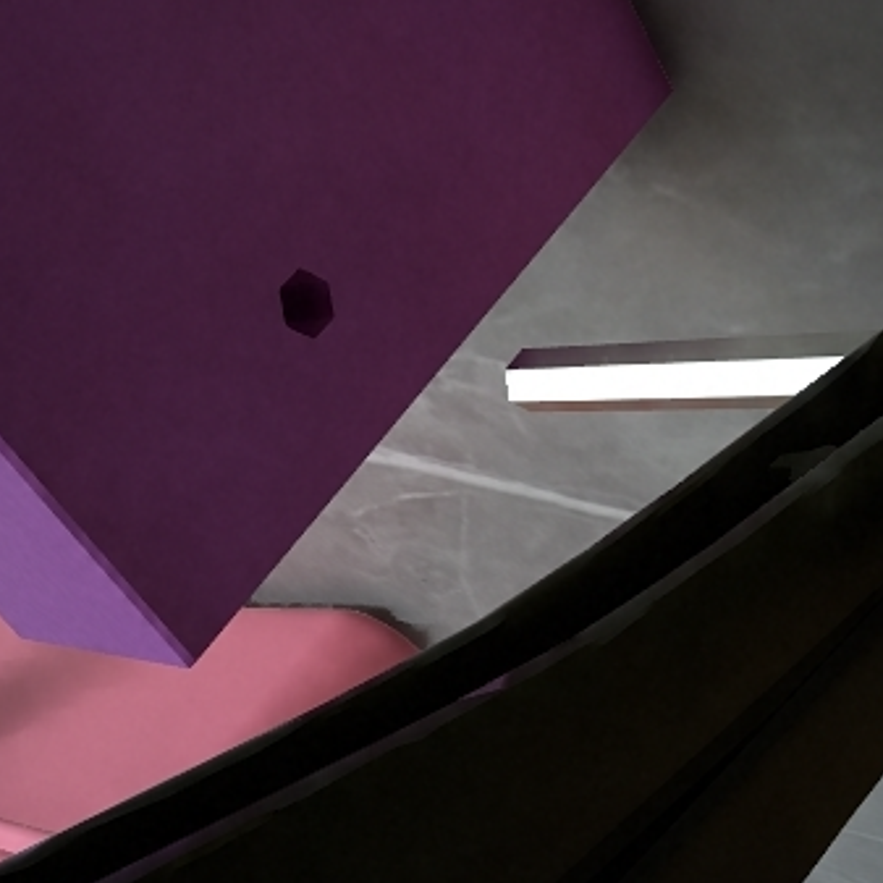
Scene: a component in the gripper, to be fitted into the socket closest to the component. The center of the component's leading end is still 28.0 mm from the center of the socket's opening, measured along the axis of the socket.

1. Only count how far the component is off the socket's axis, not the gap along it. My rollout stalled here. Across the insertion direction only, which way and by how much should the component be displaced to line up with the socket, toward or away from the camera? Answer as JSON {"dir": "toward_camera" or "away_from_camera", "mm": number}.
{"dir": "away_from_camera", "mm": 4}

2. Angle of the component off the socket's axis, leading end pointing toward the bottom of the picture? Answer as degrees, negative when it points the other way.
-0.8

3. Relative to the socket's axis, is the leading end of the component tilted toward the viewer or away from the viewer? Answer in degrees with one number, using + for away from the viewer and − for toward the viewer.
-0.2

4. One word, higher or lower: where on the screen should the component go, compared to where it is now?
higher

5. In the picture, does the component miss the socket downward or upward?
It misses downward in the picture.

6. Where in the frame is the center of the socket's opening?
(307, 303)

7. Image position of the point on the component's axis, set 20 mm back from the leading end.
(757, 375)

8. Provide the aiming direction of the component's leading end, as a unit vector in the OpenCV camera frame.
[-0.75, 0.01, 0.66]

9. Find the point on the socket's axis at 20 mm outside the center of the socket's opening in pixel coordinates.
(472, 286)

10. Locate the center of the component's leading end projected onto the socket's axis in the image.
(549, 278)

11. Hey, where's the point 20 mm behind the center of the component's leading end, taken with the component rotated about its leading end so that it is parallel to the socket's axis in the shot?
(756, 371)

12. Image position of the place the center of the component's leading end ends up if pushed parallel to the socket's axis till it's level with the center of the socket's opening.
(277, 390)

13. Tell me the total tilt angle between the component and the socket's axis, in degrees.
0.9°
